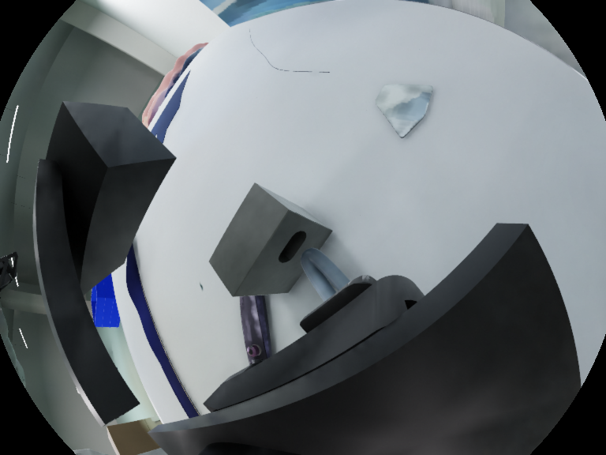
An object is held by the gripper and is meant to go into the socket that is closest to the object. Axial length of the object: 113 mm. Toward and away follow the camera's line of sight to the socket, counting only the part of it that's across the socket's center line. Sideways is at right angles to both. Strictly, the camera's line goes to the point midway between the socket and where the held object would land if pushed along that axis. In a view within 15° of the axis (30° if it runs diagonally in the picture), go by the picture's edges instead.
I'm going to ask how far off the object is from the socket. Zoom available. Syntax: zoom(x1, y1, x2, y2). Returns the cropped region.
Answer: zoom(280, 200, 390, 310)
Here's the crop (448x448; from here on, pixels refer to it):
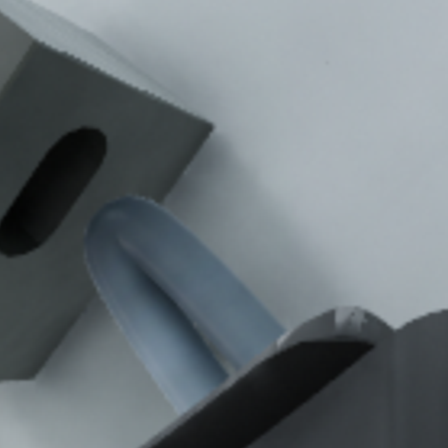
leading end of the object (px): [101, 208]
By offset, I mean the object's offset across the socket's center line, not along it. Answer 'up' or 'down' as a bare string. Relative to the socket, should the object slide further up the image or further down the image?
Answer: down
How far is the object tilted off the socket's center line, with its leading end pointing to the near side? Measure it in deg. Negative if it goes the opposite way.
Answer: 9
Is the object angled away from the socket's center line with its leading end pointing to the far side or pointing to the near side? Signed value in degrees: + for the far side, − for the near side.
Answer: -9
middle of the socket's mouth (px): [51, 193]
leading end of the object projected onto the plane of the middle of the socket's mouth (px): [67, 177]
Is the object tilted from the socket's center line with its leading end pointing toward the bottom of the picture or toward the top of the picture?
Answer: up
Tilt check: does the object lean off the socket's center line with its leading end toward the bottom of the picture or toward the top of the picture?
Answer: up
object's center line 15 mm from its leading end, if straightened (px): [173, 271]
